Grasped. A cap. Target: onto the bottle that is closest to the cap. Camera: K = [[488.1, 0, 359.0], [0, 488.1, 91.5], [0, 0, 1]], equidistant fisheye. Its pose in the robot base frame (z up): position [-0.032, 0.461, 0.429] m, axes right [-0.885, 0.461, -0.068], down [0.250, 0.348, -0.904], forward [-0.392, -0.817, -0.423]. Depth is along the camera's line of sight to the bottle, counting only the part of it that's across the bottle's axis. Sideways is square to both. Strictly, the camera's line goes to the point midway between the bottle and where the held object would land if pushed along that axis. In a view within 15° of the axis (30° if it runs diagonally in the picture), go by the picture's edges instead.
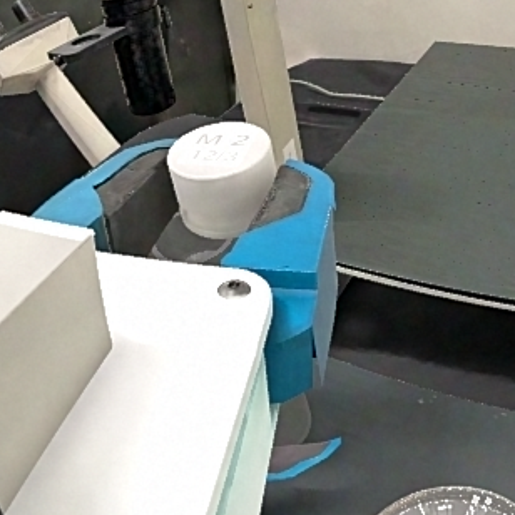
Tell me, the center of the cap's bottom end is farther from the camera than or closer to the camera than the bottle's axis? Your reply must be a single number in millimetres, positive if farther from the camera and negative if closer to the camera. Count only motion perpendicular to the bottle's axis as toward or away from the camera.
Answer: 5.8
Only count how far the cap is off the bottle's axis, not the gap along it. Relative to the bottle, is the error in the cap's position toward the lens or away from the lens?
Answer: Away from the lens
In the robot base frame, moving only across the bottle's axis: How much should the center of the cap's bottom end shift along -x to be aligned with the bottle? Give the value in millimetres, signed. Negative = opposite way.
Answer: -18.8
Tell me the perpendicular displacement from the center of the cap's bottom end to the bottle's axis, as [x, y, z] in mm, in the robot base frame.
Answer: [18.8, 4.9, 0.0]
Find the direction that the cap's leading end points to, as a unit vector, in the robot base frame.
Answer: [0.01, -0.01, -1.00]
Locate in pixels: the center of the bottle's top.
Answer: (192, 234)
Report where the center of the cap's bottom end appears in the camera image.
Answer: (231, 204)
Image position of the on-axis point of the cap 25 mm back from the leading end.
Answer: (219, 151)
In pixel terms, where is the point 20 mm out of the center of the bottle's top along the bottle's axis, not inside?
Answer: (178, 193)
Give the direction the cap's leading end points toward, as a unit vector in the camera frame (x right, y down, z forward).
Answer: [0.05, 0.90, 0.43]
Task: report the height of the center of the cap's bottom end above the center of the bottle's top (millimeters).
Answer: 4.6 mm
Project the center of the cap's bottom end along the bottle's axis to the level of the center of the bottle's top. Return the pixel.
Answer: (233, 213)
